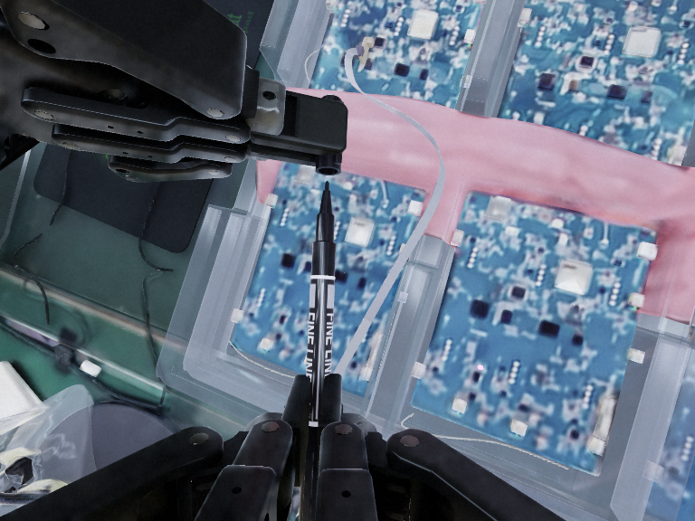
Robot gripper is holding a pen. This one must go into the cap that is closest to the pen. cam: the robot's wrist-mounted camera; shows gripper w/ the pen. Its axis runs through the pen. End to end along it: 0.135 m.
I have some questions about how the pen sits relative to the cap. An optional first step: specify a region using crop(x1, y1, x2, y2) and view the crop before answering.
crop(260, 160, 360, 260)
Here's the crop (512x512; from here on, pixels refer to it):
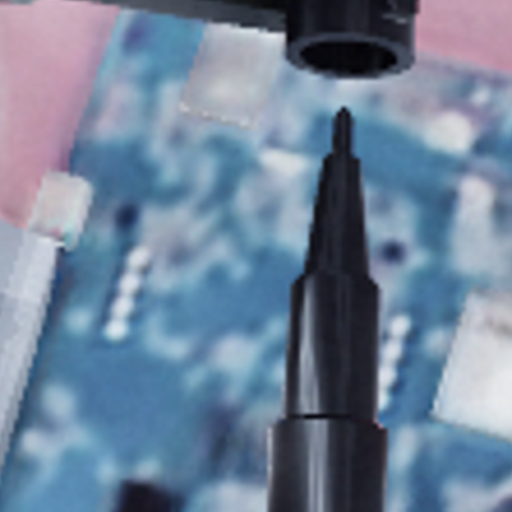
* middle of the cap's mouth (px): (348, 56)
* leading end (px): (344, 107)
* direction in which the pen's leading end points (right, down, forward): [0.04, -0.99, 0.12]
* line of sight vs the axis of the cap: 70°
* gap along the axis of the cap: 5 mm
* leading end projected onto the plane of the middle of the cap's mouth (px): (347, 48)

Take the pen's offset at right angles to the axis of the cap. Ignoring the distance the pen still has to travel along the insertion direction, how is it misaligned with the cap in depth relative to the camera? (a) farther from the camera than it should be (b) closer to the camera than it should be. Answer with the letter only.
b

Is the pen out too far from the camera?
No
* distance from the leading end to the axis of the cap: 2 mm
